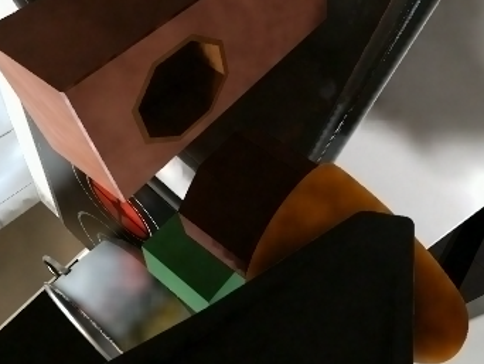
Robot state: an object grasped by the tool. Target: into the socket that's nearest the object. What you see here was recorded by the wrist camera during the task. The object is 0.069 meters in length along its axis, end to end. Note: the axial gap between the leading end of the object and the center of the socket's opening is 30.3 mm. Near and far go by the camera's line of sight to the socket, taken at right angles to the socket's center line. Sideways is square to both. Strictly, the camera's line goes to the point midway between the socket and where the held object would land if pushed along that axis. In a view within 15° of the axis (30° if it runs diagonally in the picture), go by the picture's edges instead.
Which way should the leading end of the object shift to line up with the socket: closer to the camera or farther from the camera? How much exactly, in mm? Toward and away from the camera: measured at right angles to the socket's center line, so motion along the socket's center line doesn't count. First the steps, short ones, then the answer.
Leading end at [223, 178], socket at [185, 90]
Gap along the axis ≈ 30.3 mm
Pushed straight in, it lands at [144, 126]
Its miss has a component of 11.9 px closer to the camera
Scale that way ≈ 2.1 px/mm
Offset = 11.9 / 2.1 = 5.7 mm
So: farther, 5.7 mm
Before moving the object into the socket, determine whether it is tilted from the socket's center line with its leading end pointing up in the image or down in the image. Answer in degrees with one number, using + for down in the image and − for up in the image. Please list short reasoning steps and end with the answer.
Leading end at [223, 178]
50 mm back along its center line: [387, 289]
If it were straight, that would be at [387, 288]
The difference has a component of 1.2 px down in the image
At about 4.69 px/mm, that's 1.2 / 4.69 = 0.3 mm
Its back end leans asin(0.3 / 50) = 0° that way
So: 0
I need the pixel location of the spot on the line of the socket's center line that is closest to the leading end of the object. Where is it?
[262, 136]
